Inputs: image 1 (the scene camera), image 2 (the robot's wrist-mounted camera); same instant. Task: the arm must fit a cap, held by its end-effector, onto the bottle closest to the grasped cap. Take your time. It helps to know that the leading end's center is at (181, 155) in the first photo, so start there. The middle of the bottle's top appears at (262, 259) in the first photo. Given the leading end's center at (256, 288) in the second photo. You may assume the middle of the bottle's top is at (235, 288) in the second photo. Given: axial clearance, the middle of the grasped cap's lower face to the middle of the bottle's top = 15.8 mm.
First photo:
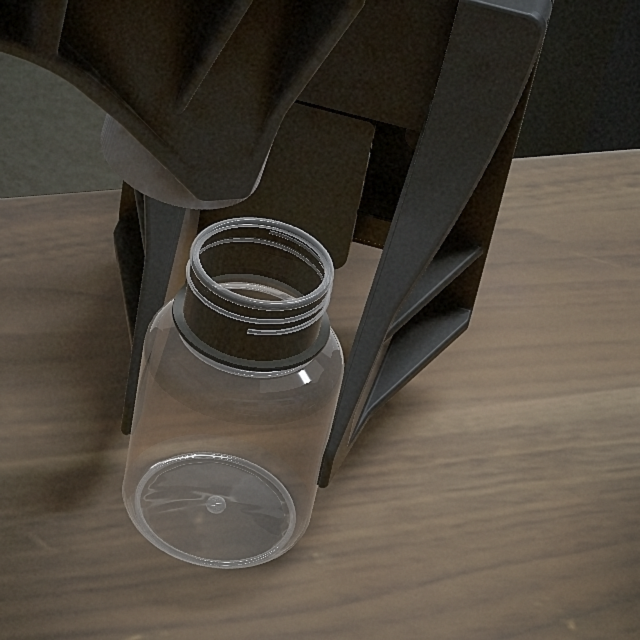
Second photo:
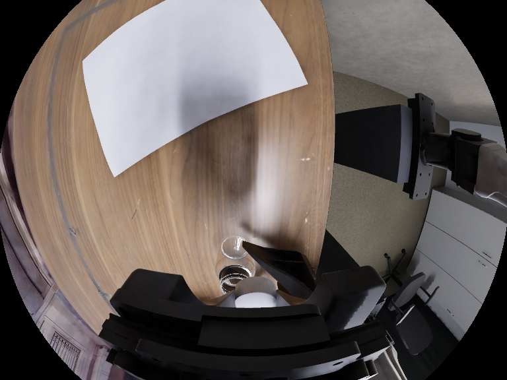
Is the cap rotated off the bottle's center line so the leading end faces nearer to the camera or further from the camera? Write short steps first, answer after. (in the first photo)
If it were straight, the cap would be seen about 56° from end-on
It's seen about 54° from end-on
Its back end leans 56 - 54 = 2° nearer to the camera, so its leading end points further from the camera
Answer: Further
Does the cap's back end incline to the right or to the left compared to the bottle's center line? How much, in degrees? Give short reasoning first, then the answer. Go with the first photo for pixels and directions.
Leading end at (181, 155)
10 mm back along its center line: (192, 120)
If it were straight, that would be at (187, 118)
The difference has a component of 5.0 px to the right
At about 4.52 px/mm, that's 5.0 / 4.52 = 1.1 mm
Its back end leans asin(1.1 / 10) = 6° that way, so its leading end points to the left
Answer: Right, 6 deg
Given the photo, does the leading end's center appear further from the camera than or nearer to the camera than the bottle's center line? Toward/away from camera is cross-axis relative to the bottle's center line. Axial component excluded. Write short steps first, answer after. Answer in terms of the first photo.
The first photo: leading end at (181, 155), bottle at (262, 259)
The second photo: leading end at (256, 288), bottle at (235, 288)
Let g be the gap along the axis, d the offset away from the first photo's camera, and s the offset to the right in the first photo
s ≈ -22.2 mm
In the first photo it looks 19.2 mm out along the axis: 0.81 g + 0.59 d + 0.01 s = 19.2
In the second photo it looks 19.1 mm across the axis (right is positive): 0.93 d - 0.38 s = 19.1
Solving: g = 15.6 mm, d = 11.5 mm
Answer: Further
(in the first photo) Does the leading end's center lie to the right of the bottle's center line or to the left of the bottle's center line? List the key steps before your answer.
Leading end at (181, 155), bottle at (262, 259)
Gap along the axis ≈ 15.8 mm
Pushed straight on, it lands at (172, 211)
Its miss has a component of 97.8 px to the left
Scale that way ≈ 4.42 px/mm
Offset = 97.8 / 4.42 = 22.1 mm
Answer: Left
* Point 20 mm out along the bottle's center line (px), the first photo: (277, 186)
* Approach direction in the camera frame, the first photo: [-0.17, 0.78, 0.60]
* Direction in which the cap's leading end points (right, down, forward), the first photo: [-0.28, 0.73, 0.63]
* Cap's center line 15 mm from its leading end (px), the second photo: (256, 301)
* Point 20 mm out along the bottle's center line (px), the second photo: (236, 302)
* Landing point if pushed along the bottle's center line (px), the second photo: (254, 277)
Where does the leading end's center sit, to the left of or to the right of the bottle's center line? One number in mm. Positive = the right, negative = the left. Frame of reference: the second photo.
20.1
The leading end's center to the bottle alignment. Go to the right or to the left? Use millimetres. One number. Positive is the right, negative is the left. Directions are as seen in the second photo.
-20.1
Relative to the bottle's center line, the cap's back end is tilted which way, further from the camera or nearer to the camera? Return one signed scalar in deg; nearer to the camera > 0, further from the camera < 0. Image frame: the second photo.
-5
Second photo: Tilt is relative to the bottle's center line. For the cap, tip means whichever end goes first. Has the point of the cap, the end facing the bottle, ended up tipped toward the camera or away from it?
Toward the camera
